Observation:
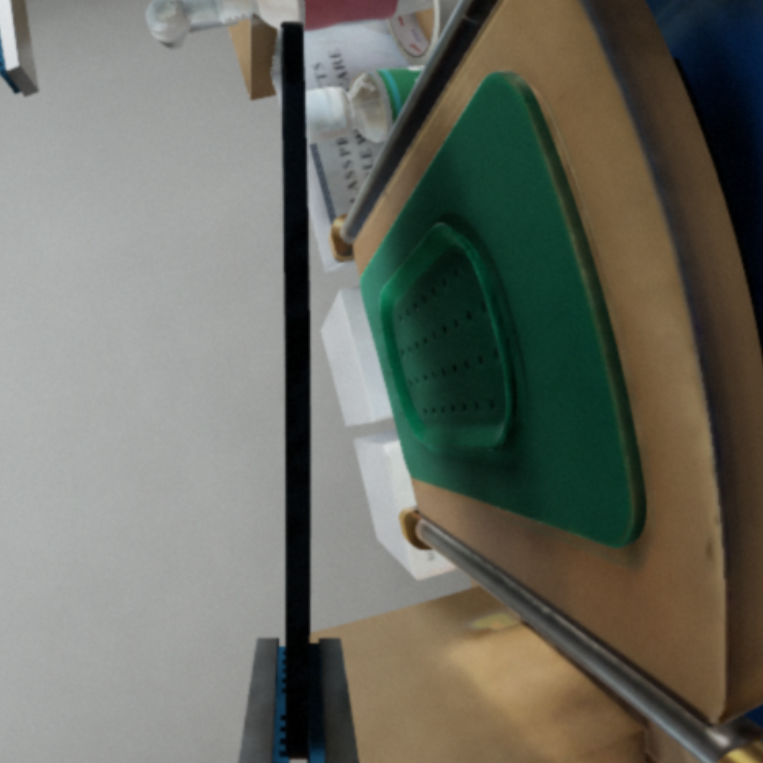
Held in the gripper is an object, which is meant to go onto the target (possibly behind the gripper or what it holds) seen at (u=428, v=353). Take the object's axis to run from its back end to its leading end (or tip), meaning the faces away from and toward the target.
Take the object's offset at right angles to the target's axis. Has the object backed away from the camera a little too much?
No
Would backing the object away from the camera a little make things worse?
No
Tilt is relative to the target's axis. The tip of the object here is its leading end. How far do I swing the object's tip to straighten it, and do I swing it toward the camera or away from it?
3°, away from the camera
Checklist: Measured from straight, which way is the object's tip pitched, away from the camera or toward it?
The tip is pitched 3° toward the camera.
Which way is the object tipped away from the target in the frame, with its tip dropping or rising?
dropping
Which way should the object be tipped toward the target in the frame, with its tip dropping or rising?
rising
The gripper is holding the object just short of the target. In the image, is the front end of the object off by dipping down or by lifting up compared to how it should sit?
down
